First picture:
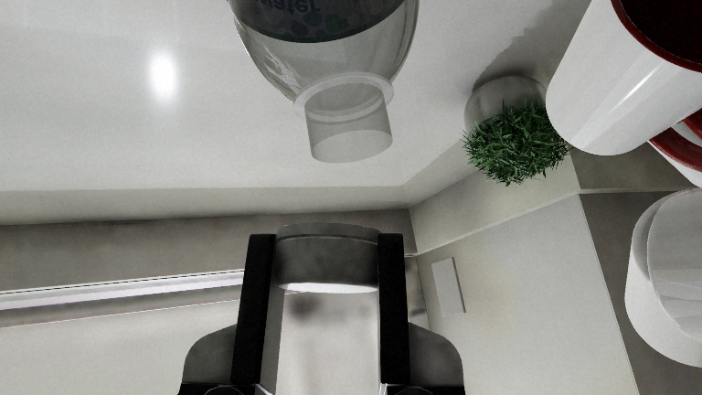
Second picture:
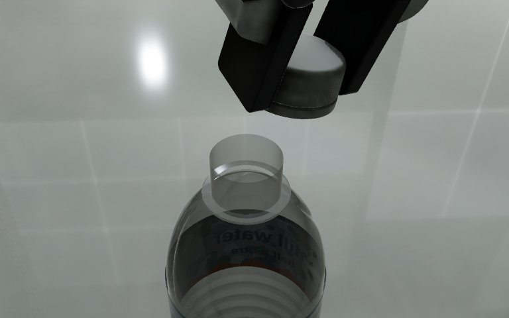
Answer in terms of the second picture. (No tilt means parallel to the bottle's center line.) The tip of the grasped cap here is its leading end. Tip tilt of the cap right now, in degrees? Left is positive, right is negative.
+9.5°

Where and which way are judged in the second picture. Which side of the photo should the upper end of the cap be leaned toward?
The left.

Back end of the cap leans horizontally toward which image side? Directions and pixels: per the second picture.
Right

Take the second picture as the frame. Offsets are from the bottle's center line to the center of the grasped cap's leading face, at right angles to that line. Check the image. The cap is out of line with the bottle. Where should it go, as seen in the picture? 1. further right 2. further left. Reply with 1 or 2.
2

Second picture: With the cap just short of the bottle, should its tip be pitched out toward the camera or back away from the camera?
Back away from the camera

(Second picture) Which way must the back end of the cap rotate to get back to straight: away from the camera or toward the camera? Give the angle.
Toward the camera, 5.9°

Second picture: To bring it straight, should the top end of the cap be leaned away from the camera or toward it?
Lean it 5.9 degrees toward the camera.
